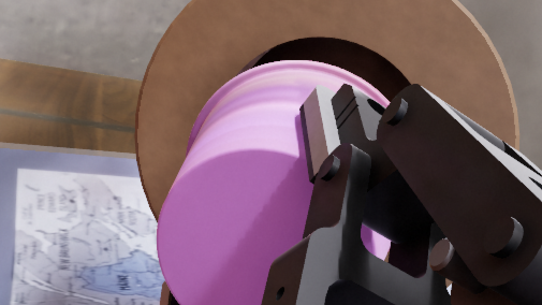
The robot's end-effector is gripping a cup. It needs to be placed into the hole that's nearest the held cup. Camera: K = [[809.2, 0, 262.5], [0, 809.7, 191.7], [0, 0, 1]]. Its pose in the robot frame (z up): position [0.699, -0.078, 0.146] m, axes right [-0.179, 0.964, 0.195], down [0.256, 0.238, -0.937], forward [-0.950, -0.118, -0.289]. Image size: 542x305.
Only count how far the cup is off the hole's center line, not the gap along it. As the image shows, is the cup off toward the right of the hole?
No

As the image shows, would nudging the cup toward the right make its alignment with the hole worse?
No

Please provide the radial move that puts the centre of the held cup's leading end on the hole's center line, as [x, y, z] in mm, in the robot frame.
[0.0, 2.3, 4.1]

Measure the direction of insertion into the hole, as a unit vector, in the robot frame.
[-1.00, 0.00, 0.00]

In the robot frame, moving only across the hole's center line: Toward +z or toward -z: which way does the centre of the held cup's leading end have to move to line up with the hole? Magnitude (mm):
+z, 4.1 mm

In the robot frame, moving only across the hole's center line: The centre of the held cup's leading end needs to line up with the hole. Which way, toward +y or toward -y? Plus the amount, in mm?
+y, 2.3 mm

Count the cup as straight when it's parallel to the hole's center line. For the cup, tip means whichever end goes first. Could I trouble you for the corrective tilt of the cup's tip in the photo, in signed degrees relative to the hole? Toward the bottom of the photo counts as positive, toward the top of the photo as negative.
+6.3°

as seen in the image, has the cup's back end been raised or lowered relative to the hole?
it's been lowered.

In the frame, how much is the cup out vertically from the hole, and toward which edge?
3.6 mm, toward the bottom edge

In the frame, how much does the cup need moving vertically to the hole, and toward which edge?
3.6 mm, toward the top edge

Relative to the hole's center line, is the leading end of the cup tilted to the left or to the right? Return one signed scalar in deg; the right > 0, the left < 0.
1.2

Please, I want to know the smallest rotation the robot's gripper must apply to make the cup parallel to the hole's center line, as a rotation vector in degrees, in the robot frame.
[0, -6, 0]
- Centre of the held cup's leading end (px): [300, 174]
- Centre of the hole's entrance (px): [318, 149]
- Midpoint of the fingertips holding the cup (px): [269, 211]
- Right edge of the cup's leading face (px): [419, 180]
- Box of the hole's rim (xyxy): [211, 37, 430, 253]
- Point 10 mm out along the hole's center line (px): [314, 155]

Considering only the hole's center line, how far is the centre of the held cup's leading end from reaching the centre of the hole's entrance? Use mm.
Can't tell exactly when looking along the axis: probably 5 to 31 mm. A look from the side would settle it.
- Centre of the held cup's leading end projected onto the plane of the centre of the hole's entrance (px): [308, 159]
